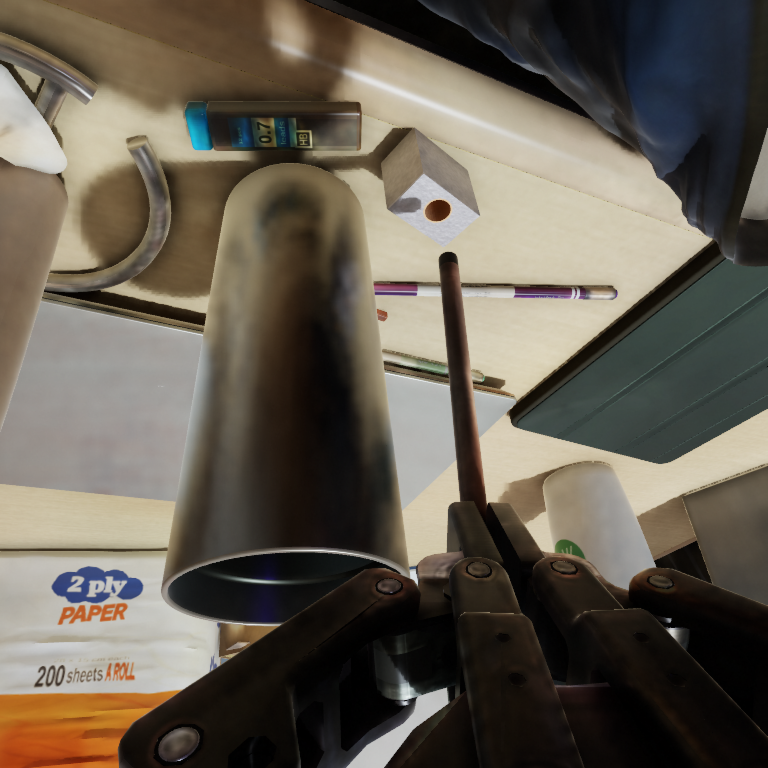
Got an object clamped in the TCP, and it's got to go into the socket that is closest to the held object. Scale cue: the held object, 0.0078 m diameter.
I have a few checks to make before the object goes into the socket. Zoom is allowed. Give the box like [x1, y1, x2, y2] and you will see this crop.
[320, 150, 490, 320]
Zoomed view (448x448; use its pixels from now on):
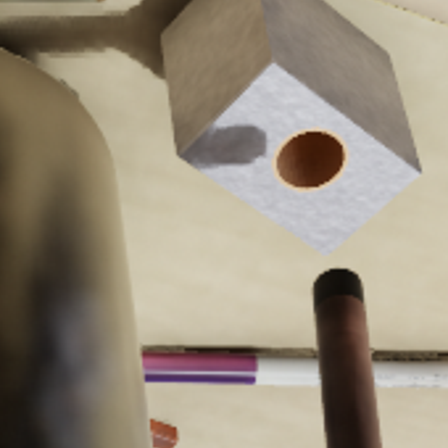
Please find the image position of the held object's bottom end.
(336, 283)
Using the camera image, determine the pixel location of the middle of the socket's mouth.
(310, 160)
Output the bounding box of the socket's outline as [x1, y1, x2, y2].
[276, 131, 344, 188]
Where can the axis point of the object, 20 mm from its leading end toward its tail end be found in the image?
(346, 377)
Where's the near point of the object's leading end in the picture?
(332, 264)
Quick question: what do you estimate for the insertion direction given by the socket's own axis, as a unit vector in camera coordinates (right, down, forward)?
[-0.08, -0.81, 0.59]
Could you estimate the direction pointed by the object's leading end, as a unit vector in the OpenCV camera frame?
[-0.01, -0.81, 0.58]
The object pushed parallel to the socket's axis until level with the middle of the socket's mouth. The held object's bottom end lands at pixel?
(306, 139)
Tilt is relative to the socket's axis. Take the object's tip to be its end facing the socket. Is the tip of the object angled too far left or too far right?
Too far right
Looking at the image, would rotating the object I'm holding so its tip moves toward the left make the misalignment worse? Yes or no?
No
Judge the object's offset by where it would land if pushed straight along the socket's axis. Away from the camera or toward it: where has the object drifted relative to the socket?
Toward it
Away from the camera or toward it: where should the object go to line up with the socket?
Away from it
